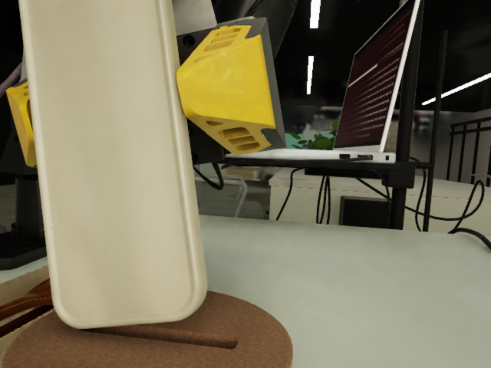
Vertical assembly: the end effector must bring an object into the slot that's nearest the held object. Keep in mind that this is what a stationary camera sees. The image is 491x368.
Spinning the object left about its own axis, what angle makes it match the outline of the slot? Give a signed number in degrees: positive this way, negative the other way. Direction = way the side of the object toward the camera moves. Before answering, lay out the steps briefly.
Across its leading end, its midline runs from x=75, y=328 to x=190, y=319
Matched to the slot, that would run from x=73, y=329 to x=191, y=318
So it's rolled about 3° left
Answer: -3
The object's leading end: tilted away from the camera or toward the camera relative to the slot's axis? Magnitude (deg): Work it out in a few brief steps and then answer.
If it were straight, the object would be seen about 65° from end-on
It's seen about 75° from end-on
Its upper end leans 75 - 65 = 10° away from the camera, so its leading end points toward the camera
Answer: 10° toward
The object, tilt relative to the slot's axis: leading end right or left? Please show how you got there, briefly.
Leading end at x=131, y=324
50 mm back along its center line: x=114, y=179
If it were straight, that would be at x=136, y=178
The difference has a component of 24.0 px left
At about 3.1 px/mm, that's 24.0 / 3.1 = 7.7 mm
Its upper end leans asin(7.7 / 50) = 9° that way, so its leading end points right
Answer: Right
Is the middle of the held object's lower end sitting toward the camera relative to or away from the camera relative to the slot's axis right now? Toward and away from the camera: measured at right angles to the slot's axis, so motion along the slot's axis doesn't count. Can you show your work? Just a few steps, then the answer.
Leading end at x=131, y=324, slot at x=159, y=333
Gap along the axis ≈ 4.8 mm
Pushed straight in, it lands at x=131, y=337
Its miss has a component of 2.4 px toward the camera
Scale that way ≈ 1.39 px/mm
Offset = 2.4 / 1.39 = 1.7 mm
Answer: Toward
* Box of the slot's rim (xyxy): [78, 319, 239, 349]
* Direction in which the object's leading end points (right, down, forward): [0.13, 0.99, -0.04]
